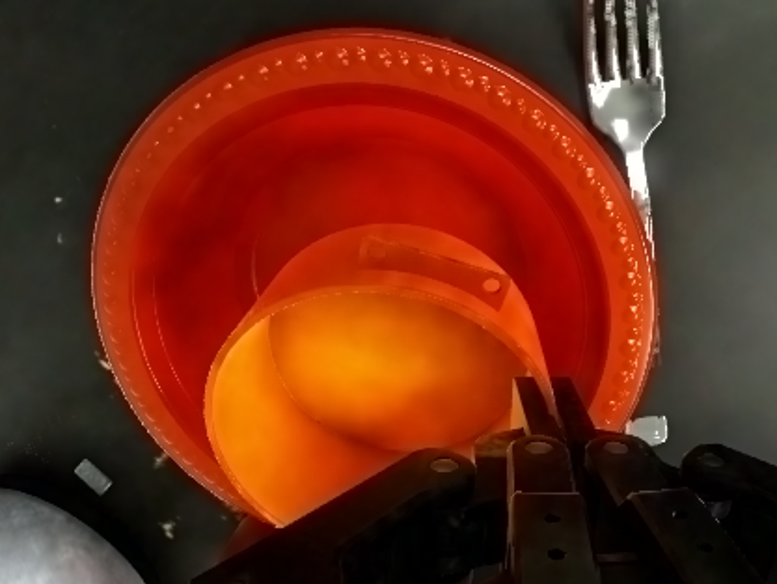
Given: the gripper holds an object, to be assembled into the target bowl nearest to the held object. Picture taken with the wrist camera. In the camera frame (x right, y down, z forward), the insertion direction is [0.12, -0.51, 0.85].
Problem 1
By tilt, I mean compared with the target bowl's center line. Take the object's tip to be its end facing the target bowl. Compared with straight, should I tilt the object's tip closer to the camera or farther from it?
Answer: Farther from the camera.
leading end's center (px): (397, 348)
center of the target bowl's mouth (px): (350, 328)
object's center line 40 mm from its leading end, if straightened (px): (377, 430)
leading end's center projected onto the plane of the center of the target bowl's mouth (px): (399, 338)
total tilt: 4°
